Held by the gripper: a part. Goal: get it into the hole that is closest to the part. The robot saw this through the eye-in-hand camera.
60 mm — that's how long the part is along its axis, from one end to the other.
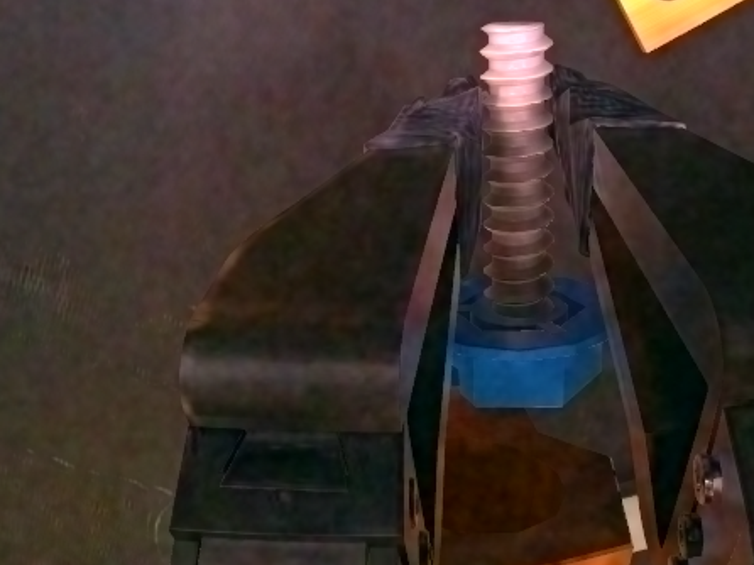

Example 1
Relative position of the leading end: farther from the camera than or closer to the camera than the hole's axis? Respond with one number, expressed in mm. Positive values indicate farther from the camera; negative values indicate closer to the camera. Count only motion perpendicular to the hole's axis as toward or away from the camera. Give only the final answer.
2
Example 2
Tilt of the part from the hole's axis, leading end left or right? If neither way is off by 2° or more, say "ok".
right
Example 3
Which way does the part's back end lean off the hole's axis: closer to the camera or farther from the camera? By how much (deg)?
4° closer
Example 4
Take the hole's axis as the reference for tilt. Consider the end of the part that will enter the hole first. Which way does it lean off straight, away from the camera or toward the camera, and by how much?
Away from the camera, 4°
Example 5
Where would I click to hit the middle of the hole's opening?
[466, 480]
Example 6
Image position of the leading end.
[519, 376]
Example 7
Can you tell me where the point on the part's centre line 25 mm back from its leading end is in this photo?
[518, 239]
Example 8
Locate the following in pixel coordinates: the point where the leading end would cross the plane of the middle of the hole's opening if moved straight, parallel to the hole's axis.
[501, 480]
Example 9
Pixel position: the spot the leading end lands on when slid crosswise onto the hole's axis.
[482, 375]
